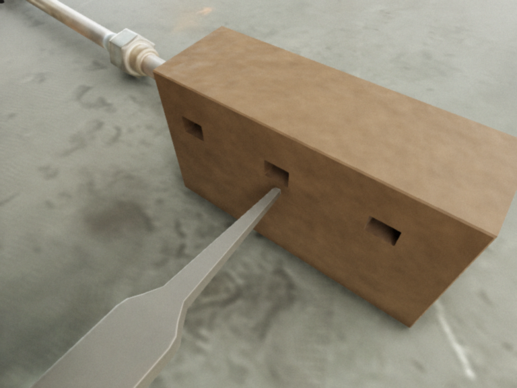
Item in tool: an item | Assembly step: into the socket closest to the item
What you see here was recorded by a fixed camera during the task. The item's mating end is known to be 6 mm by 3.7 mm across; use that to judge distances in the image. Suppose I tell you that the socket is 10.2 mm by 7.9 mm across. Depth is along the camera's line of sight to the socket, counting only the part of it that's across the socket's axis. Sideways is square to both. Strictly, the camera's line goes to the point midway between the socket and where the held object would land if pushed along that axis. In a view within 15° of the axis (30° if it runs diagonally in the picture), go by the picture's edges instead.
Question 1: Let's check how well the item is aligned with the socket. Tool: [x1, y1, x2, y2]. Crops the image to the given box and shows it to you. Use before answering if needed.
[210, 130, 340, 260]
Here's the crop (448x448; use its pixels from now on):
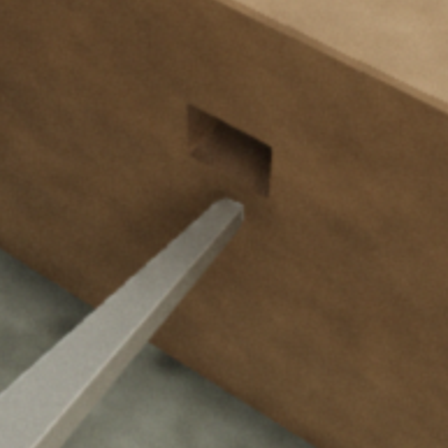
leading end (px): (234, 208)
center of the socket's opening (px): (228, 151)
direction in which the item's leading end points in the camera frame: [0.59, -0.59, 0.56]
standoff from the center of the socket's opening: 2.6 mm
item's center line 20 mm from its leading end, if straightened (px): (111, 344)
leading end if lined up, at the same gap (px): (212, 167)
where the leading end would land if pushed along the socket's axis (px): (249, 192)
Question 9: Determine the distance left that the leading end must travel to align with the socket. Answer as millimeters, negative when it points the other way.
4.4
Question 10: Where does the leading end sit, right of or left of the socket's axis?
right
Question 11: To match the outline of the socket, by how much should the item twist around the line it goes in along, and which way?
Clockwise, 7°.
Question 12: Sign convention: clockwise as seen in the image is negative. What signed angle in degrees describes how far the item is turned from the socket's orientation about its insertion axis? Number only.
7
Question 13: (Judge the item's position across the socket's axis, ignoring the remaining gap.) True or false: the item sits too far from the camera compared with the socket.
True
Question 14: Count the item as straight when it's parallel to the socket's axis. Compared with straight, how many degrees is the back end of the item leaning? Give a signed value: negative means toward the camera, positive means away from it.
-5°
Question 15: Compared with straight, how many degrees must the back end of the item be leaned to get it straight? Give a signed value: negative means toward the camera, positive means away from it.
+5°
